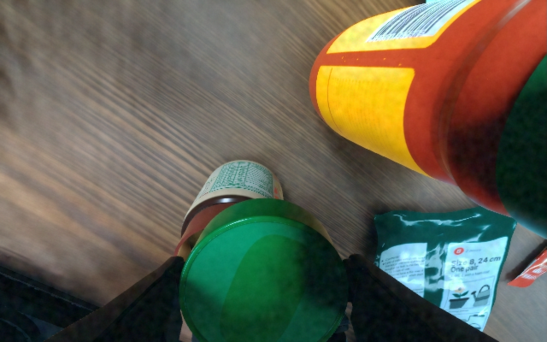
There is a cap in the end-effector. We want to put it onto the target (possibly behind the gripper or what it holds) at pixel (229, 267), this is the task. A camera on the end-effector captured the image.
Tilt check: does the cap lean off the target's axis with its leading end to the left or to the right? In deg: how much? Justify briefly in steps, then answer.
Leading end at [265, 265]
20 mm back along its center line: [264, 296]
If it were straight, that would be at [264, 305]
The difference has a component of 0.9 px to the left
At about 2.54 px/mm, that's 0.9 / 2.54 = 0.4 mm
Its back end leans asin(0.4 / 20) = 1° that way, so its leading end points to the right
Answer: 1° right
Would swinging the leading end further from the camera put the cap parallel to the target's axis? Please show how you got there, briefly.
If it were straight, the cap would be seen about 46° from end-on
It's seen about 33° from end-on
Its back end leans 46 - 33 = 13° nearer to the camera, so its leading end points further from the camera
Answer: No
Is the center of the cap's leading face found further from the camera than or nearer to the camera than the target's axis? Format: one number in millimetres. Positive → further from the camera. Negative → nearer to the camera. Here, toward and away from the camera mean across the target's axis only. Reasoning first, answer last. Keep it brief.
Leading end at [265, 265], target at [229, 267]
Gap along the axis ≈ 10.5 mm
Pushed straight on, it lands at [265, 249]
Its miss has a component of 21.2 px nearer to the camera
Scale that way ≈ 1.44 px/mm
Offset = 21.2 / 1.44 = 14.7 mm
Answer: -14.7
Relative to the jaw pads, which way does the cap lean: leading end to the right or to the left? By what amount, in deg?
0°
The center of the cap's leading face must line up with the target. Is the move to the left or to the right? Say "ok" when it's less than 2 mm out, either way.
Left
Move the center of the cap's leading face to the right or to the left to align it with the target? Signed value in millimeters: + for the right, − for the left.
-17.9
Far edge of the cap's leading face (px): [256, 325]
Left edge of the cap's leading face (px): [193, 258]
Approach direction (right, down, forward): [-0.02, -0.40, 0.92]
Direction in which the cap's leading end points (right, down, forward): [-0.03, -0.18, 0.98]
